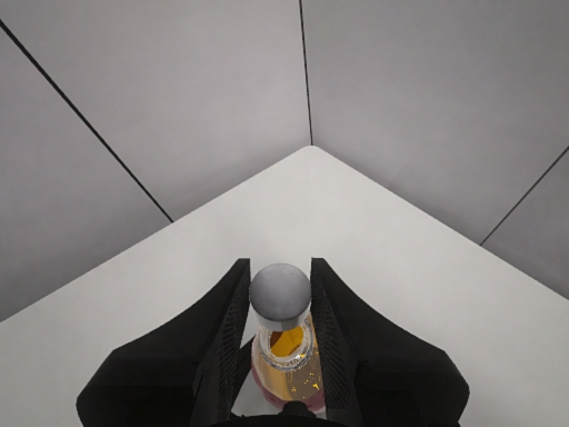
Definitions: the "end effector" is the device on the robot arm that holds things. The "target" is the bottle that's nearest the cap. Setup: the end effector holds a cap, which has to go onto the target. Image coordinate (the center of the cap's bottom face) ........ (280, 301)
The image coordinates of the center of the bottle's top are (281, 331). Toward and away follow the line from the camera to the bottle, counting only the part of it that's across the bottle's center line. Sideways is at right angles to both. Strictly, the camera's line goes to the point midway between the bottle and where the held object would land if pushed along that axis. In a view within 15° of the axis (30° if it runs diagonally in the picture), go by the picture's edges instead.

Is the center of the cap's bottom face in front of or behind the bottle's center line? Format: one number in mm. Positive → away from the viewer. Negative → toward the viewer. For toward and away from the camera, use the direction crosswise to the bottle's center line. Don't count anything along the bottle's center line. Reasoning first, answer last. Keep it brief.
Lower end at (280, 301), bottle at (281, 331)
Gap along the axis ≈ 7.6 mm
Pushed straight on, it lands at (283, 305)
Its miss has a component of 20.1 px away from the viewer
Scale that way ≈ 1.95 px/mm
Offset = 20.1 / 1.95 = 10.3 mm
Answer: 10.3
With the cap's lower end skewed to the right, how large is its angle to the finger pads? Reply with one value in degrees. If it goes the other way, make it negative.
2
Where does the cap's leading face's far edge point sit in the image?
(267, 278)
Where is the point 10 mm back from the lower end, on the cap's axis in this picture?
(280, 291)
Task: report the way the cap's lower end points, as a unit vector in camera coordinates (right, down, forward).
[0.01, 0.73, 0.69]
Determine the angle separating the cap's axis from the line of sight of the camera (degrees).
26 degrees
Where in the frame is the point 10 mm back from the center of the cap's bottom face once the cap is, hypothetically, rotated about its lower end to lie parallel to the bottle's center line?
(277, 293)
